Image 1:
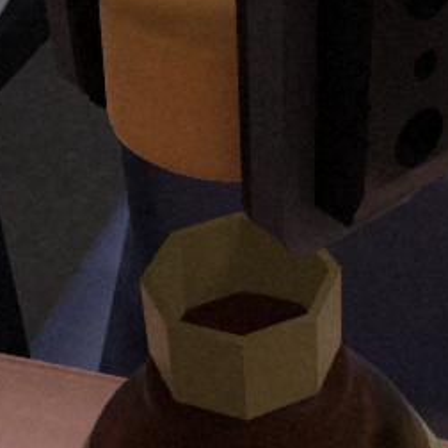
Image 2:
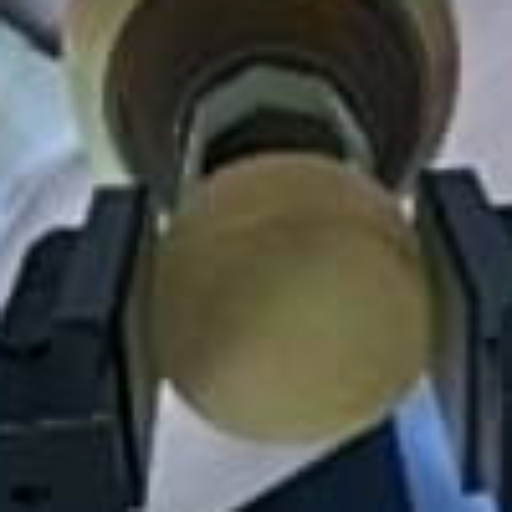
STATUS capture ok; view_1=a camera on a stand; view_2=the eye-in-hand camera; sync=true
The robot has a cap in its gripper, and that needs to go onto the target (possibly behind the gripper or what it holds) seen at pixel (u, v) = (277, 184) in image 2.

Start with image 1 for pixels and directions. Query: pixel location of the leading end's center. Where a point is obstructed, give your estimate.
[241, 111]
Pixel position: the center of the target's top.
[240, 273]
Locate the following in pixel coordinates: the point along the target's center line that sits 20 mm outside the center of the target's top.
[232, 143]
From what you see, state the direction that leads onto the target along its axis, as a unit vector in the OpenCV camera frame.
[0.03, 0.80, 0.60]
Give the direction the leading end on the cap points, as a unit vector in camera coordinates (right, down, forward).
[-0.01, 0.82, 0.57]
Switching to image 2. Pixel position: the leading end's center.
[287, 270]
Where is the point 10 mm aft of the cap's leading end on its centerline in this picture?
[291, 311]
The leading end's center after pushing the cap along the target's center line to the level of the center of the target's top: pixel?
[280, 197]
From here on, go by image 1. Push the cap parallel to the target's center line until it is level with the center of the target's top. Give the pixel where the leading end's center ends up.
[250, 265]
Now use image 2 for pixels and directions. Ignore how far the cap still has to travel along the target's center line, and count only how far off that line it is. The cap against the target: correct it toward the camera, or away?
toward the camera
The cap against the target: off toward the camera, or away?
away
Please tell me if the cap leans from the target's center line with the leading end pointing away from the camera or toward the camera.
toward
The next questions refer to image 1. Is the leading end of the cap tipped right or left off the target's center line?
left
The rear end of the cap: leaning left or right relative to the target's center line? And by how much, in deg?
right, 2 degrees
